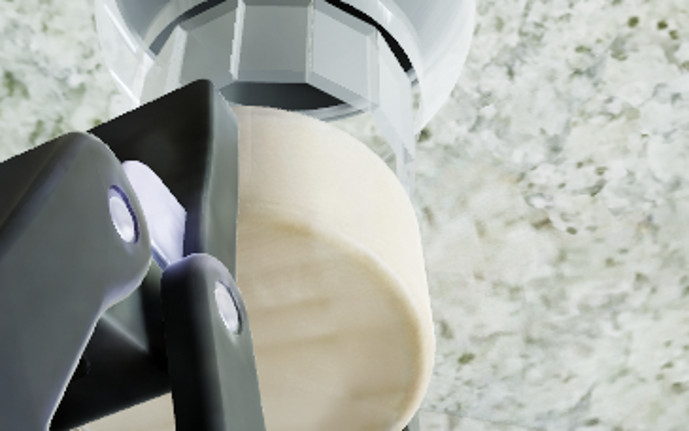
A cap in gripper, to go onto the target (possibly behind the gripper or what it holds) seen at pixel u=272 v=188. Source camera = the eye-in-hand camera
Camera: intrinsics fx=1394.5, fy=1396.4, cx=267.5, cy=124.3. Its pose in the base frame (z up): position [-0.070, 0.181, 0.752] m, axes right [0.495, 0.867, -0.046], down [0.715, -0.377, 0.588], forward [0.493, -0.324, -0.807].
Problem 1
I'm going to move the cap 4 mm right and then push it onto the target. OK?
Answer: Not yet. Swing the cap's back end 2.8 deg left and 2.2 deg farther from the camera, pivoting on its leading end. Then make that move, and push it straight on.
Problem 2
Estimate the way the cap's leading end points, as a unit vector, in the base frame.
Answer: [0.01, -0.06, -1.00]
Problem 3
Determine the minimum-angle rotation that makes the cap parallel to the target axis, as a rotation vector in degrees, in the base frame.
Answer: [4, 0, 0]
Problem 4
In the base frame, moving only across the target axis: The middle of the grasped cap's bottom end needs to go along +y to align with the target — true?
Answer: Yes
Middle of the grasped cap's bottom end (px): (242, 251)
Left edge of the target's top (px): (127, 176)
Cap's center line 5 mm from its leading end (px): (241, 274)
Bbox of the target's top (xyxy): [128, 69, 416, 294]
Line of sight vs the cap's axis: 39.3 deg
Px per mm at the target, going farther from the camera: 5.3
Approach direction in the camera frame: [0.05, -0.59, 0.81]
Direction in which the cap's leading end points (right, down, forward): [0.00, -0.56, 0.83]
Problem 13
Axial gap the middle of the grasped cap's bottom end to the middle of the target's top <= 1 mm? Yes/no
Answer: No
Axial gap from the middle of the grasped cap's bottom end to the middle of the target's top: 15 mm
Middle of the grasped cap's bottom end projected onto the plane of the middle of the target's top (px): (248, 183)
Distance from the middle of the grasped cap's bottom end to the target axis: 4 mm
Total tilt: 3.5 deg
